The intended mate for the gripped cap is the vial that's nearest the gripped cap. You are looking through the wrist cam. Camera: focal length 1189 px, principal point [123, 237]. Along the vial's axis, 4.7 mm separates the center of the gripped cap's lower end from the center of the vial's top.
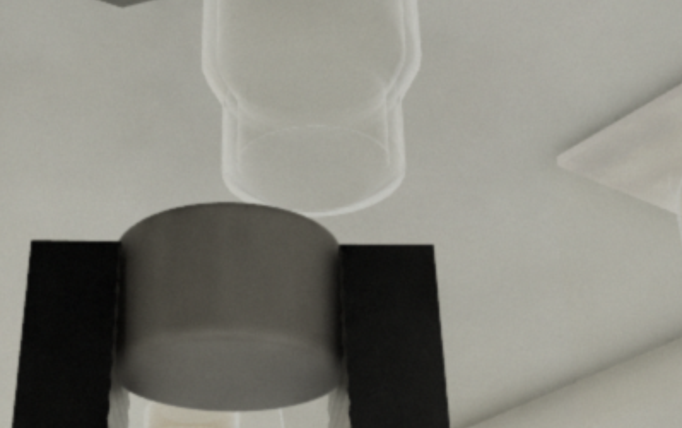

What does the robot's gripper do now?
Tilt the gripped cap's rear end 3° towards the camera, pivoting on its leading end. Shift the gripped cap 7.8 mm right and 3.3 mm towards the camera. Then guide it straight on.

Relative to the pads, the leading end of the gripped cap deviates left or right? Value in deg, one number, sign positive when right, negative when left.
0

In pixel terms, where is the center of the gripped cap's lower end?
[227, 250]

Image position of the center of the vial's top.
[313, 186]

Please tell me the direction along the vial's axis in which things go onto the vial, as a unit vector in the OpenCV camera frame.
[0.05, -0.88, 0.47]

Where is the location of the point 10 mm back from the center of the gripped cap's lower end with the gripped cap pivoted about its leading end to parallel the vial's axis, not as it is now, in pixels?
[226, 353]

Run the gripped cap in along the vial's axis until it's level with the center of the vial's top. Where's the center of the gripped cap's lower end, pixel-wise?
[227, 205]

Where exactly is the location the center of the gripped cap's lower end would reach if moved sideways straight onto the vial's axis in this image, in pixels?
[315, 232]
